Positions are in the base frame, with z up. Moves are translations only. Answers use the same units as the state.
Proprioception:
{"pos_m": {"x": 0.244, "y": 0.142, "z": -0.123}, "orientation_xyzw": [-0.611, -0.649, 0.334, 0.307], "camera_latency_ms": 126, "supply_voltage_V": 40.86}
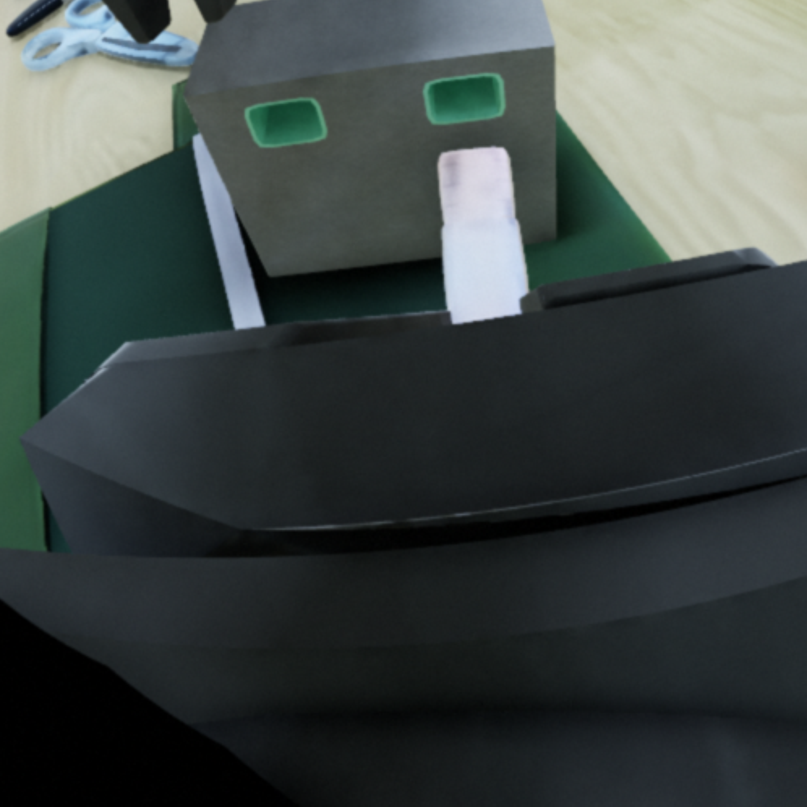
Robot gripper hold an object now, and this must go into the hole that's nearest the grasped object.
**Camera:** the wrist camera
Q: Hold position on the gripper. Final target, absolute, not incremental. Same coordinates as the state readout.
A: {"x": 0.244, "y": 0.142, "z": -0.123}
